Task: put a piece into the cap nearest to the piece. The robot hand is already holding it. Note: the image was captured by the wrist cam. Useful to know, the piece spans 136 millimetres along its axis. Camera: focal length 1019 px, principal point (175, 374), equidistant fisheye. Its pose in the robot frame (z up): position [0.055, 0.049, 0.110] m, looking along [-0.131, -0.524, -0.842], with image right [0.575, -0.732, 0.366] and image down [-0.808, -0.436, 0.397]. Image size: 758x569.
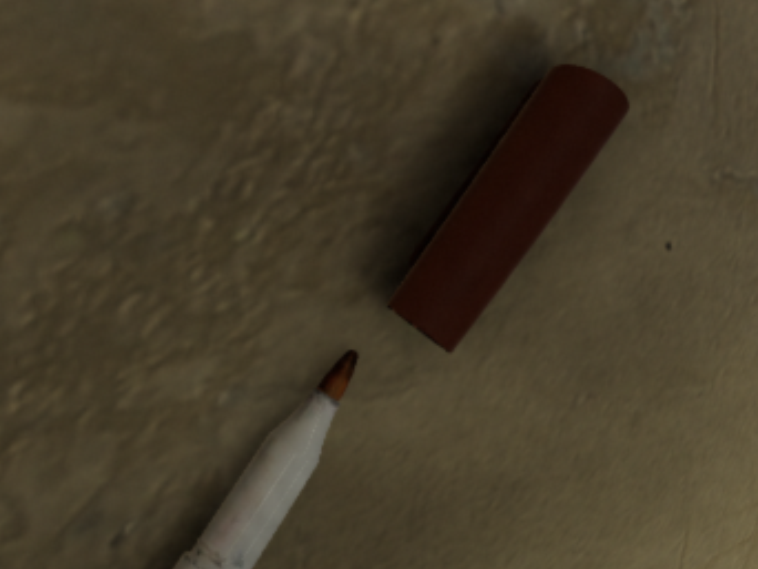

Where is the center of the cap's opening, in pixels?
(418, 329)
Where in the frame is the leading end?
(355, 350)
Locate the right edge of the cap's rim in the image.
(446, 350)
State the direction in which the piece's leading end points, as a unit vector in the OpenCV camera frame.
[0.53, -0.85, -0.07]
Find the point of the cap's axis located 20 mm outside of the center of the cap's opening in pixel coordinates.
(327, 449)
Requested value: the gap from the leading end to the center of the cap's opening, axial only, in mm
7
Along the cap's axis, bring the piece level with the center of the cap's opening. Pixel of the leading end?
(387, 307)
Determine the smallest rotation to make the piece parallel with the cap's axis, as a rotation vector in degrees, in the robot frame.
[0, -6, -1]
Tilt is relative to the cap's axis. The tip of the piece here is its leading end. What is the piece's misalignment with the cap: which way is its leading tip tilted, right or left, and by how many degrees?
Left, 4.9 degrees
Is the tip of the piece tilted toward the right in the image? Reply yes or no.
no
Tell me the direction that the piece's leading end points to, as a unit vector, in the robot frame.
[1.00, 0.02, -0.08]
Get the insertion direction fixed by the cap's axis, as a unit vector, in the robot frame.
[1.00, 0.00, 0.03]
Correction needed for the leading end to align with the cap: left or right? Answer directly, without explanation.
right
